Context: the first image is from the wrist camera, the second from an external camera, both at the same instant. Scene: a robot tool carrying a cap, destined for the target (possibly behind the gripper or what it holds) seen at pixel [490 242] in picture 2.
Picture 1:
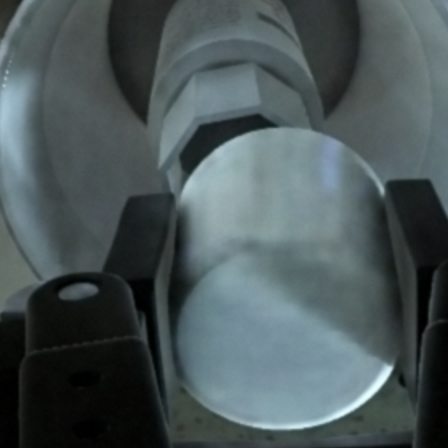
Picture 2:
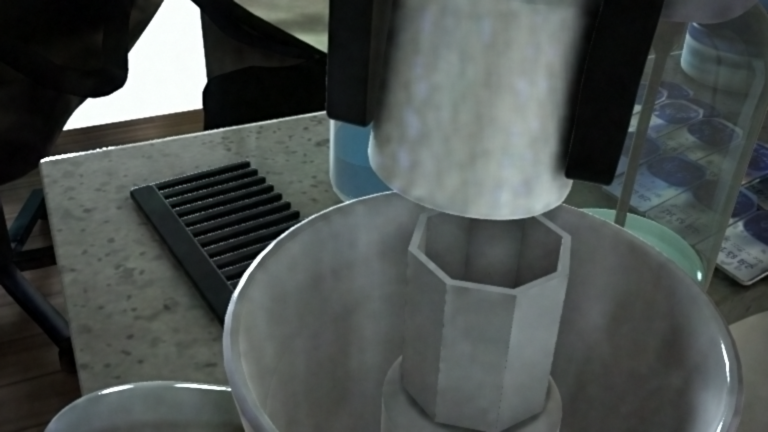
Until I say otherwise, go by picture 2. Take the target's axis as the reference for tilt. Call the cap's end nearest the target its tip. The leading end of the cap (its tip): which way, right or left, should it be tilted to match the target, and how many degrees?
Right, 5.1°

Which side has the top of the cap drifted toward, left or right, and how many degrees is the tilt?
Right, 5.1°

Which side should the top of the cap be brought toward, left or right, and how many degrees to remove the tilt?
Left, 5.1°

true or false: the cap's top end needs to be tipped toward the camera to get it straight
true

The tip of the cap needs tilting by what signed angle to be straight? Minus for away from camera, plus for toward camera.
-5.8°

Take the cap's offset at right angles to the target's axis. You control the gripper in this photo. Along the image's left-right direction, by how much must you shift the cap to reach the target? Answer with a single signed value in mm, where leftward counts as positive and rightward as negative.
-5 mm

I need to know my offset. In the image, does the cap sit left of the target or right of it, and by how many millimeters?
Left of it, 5 mm

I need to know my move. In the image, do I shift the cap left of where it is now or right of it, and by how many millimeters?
Right of it, 5 mm

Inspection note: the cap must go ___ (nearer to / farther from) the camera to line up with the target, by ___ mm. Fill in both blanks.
Nearer to, 4 mm

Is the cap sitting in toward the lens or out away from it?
out
